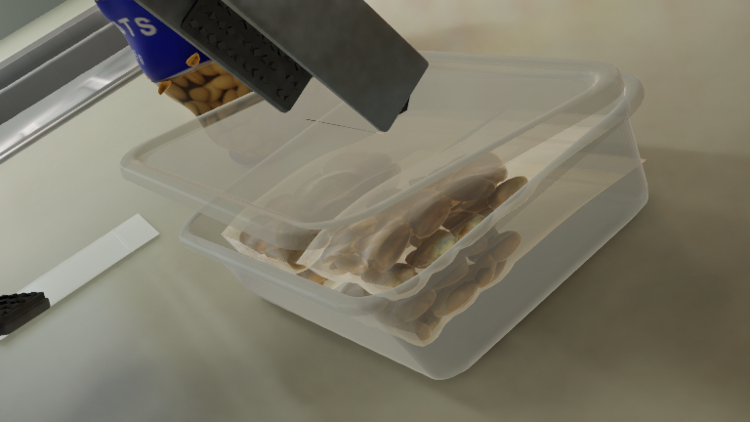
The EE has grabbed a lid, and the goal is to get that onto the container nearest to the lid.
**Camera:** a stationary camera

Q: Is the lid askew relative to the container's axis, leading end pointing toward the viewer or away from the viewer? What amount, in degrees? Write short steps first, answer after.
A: Leading end at (343, 130)
10 mm back along its center line: (334, 102)
If it were straight, that would be at (329, 105)
The difference has a component of 0.0 px away from the viewer
At about 0.79 px/mm, that's 0.0 / 0.79 = 0.0 mm
Its top leans asin(0.0 / 10) = 0° that way
=> 0 deg

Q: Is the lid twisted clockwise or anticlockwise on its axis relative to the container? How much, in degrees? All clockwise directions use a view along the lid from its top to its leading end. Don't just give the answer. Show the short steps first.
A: Across its leading end, its midline runs from (188, 207) to (477, 64)
Matched to the container, that would run from (187, 207) to (478, 64)
So it's rolled about 0°
=> 0 deg

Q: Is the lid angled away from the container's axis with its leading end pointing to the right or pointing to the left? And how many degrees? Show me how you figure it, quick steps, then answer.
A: Leading end at (343, 130)
10 mm back along its center line: (334, 102)
If it were straight, that would be at (329, 105)
The difference has a component of 5.8 px to the right
At about 3.01 px/mm, that's 5.8 / 3.01 = 1.9 mm
Its top leans asin(1.9 / 10) = 11° that way, so its leading end points to the left
=> Left, 11 deg

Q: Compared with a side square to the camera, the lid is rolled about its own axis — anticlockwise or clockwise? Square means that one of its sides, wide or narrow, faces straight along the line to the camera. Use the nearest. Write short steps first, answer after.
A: Across its leading end, its midline runs from (188, 207) to (477, 64)
Square to the camera, that would run from (175, 186) to (511, 74)
So it's rolled about 26° anticlockwise
=> Anticlockwise

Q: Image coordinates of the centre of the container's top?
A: (377, 164)

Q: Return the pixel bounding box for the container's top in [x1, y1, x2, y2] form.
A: [161, 68, 674, 324]

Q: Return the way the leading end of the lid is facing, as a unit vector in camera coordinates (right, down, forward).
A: [0.29, 0.88, 0.36]

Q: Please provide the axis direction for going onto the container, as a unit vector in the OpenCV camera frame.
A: [0.47, 0.80, 0.37]

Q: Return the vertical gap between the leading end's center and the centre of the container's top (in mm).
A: 15.7 mm

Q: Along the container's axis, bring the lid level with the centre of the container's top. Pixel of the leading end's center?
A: (365, 168)

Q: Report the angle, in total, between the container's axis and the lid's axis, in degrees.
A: 11 deg
